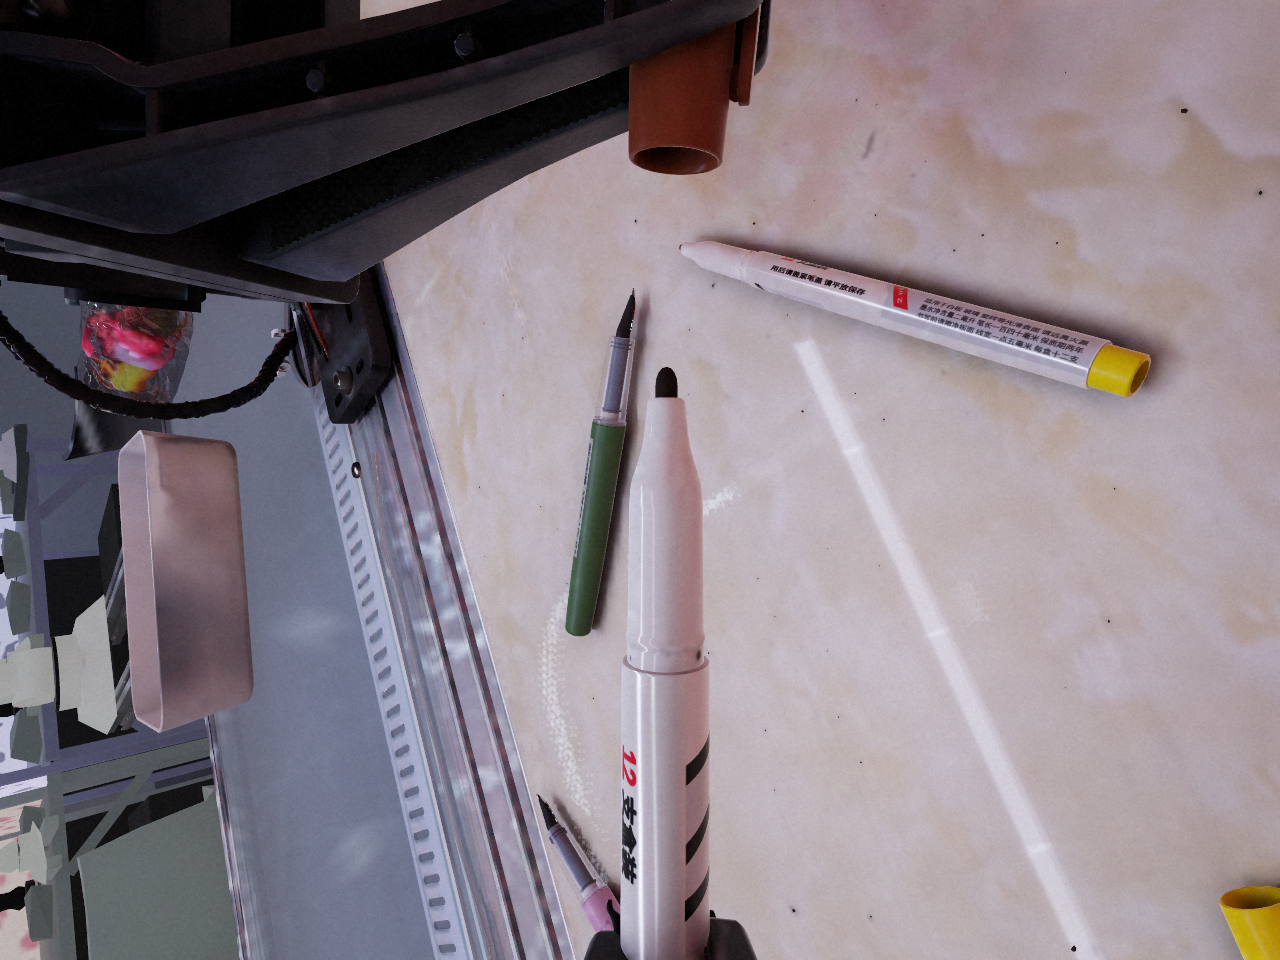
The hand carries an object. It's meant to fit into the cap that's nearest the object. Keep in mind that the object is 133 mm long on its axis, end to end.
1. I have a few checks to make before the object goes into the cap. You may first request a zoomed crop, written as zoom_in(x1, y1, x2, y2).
zoom_in(420, 0, 1100, 680)
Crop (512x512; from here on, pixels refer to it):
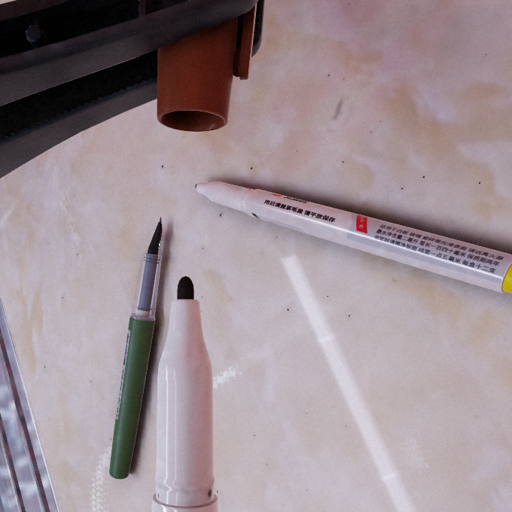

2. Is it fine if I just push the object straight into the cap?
Not yet. Tilt the object's back end 3° left, pivoting on its leading end. Move the object 5 mm farther from the camera. Then push it straight in.
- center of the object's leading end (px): (185, 276)
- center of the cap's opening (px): (192, 121)
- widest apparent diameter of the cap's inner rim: 62 px
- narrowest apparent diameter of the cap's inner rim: 20 px
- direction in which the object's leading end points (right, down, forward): [0.00, -1.00, -0.08]
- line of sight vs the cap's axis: 73°
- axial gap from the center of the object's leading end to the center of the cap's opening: 23 mm
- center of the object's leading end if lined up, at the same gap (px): (183, 277)
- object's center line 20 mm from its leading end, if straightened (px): (177, 411)
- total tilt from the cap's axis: 4°
